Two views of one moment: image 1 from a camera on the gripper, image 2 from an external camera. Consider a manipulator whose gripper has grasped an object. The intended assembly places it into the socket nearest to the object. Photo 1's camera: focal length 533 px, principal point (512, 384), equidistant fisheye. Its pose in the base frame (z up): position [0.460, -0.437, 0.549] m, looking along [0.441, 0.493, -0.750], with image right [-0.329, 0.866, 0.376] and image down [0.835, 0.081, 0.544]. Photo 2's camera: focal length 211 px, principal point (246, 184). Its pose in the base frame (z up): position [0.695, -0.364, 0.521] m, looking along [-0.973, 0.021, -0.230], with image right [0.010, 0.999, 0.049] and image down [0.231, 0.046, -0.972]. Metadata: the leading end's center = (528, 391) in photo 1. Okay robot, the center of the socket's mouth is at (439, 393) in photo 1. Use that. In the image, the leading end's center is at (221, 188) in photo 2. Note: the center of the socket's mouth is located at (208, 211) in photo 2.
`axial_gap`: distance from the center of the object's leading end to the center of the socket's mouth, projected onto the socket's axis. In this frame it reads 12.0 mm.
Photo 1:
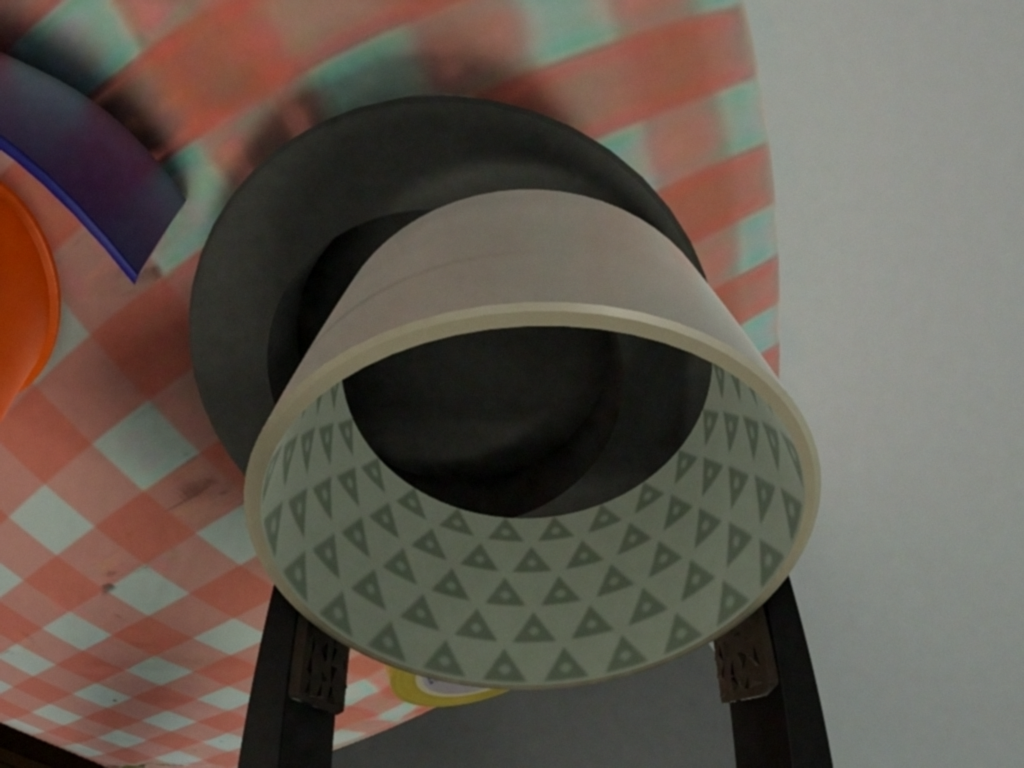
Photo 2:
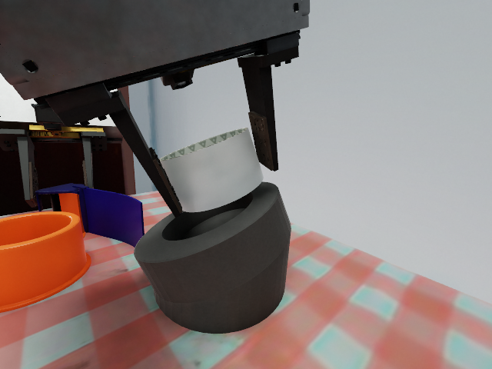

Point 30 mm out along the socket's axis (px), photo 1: (419, 478)
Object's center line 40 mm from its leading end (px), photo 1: (535, 552)
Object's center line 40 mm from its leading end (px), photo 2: (205, 147)
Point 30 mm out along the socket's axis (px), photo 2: (194, 180)
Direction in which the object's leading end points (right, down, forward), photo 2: [0.32, 0.89, 0.32]
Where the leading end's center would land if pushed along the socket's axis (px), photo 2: (226, 200)
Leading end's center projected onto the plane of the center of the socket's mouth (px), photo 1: (527, 363)

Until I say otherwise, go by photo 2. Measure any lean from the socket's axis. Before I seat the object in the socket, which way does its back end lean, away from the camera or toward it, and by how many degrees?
Toward the camera, by 4 degrees.

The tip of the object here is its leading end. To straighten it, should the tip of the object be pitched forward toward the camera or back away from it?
The tip should be pitched forward toward the camera.

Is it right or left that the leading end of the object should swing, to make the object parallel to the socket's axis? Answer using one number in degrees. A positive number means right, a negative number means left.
1

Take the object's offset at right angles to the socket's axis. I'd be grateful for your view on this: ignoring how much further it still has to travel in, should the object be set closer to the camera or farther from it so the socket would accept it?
closer
